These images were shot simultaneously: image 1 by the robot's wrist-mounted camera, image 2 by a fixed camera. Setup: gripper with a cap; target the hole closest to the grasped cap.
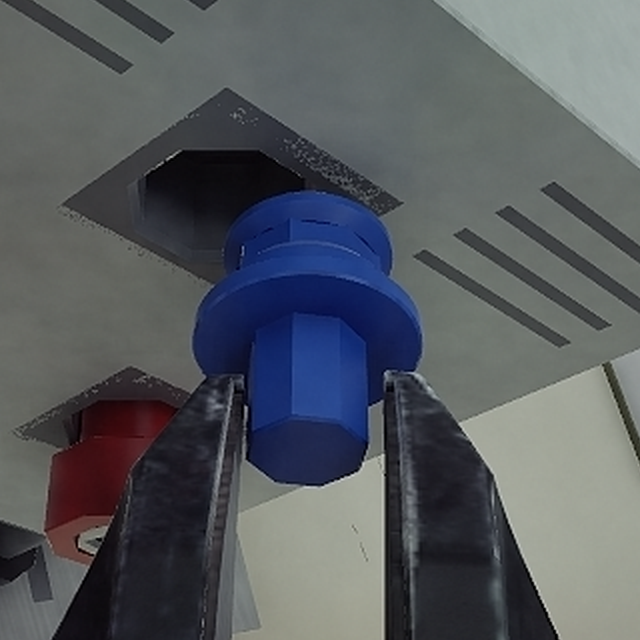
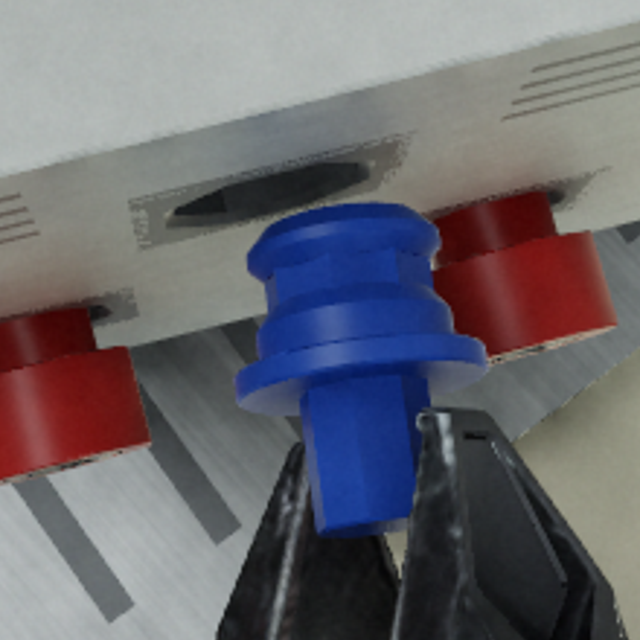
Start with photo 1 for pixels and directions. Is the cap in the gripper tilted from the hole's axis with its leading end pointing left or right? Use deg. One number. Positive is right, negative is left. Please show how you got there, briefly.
Leading end at x=307, y=240
20 mm back along its center line: x=306, y=386
If it were straight, that would be at x=310, y=404
The difference has a component of 4.9 px left
At about 10.16 px/mm, that's 4.9 / 10.16 = 0.5 mm
Its rear end leans asin(0.5 / 20) = 1° that way, so its leading end points right
Final answer: +1
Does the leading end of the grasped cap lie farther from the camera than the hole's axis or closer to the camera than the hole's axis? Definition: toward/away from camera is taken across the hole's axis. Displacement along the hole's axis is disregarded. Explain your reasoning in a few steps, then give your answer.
Photo 1: leading end at x=307, y=240, hole at x=222, y=206
Photo 2: leading end at x=339, y=225, hole at x=267, y=192
Let g be the gap along the axis, d the offset away from photo 1's camera, and s the offset to the right in photo 1
s ≈ 9.4 mm
In photo 1 it looks 3.3 mm out along the axis: 0.8 g + 0.6 d - 0.02 s = 3.3
In photo 2 it looks 5.7 mm across the axis (right is positive): 0.65 d + 0.76 s = 5.7
Solving: g = 6.0 mm, d = -2.2 mm
Final answer: Closer
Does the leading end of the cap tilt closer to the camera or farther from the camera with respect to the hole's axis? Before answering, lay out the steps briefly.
Leading end at x=307, y=240
20 mm back along its center line: x=306, y=386
If it were straight, that would be at x=310, y=404
The difference has a component of 15.4 px closer to the camera
At about 4.86 px/mm, that's 15.4 / 4.86 = 3.2 mm
Its rear end leans asin(3.2 / 20) = 9° that way, so its leading end points farther from the camera
Final answer: Farther
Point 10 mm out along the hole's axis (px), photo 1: x=220, y=281
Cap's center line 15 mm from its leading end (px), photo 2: x=361, y=384
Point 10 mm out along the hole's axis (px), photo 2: x=293, y=292
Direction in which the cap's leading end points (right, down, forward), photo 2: [-0.12, -0.95, 0.29]
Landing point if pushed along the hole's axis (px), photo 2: x=322, y=163
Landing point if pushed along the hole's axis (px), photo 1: x=307, y=195
